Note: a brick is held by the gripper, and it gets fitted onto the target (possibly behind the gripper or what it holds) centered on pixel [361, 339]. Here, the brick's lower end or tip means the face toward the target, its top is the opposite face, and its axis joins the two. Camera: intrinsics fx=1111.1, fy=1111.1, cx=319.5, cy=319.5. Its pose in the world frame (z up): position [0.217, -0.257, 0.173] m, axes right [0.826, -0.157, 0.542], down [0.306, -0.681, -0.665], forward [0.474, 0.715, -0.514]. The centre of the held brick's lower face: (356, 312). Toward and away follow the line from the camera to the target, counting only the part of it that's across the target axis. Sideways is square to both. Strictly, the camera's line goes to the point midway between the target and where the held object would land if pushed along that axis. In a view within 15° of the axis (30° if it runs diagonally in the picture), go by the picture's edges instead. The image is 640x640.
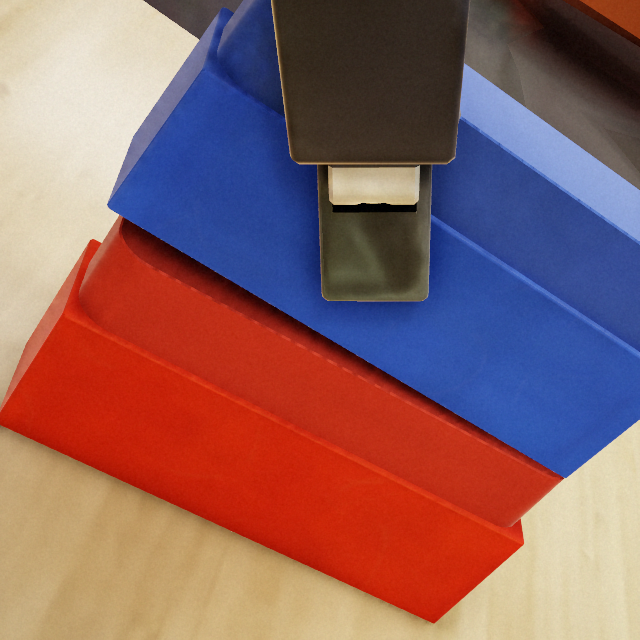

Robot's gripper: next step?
Tilt the brick's top 3° left, pivoting on its lower end. Move the brick 4.7 mm right and 1.6 mm towards the camera. Then push it straight on.
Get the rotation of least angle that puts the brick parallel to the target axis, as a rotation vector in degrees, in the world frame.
[-2, -2, 0]
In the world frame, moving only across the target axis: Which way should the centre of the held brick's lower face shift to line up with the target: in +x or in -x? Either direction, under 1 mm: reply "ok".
+x
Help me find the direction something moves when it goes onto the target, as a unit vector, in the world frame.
[0.00, 0.00, -1.00]
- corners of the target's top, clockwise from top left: (135, 178), (558, 412), (574, 491), (111, 246)
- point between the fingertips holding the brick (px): (375, 237)
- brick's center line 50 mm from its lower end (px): (499, 161)
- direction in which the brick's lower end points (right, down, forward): [-0.58, 0.63, 0.52]
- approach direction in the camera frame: [-0.54, 0.66, 0.51]
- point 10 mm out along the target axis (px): (385, 310)
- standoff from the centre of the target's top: 3.7 mm
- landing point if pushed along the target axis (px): (348, 323)
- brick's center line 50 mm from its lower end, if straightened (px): (490, 153)
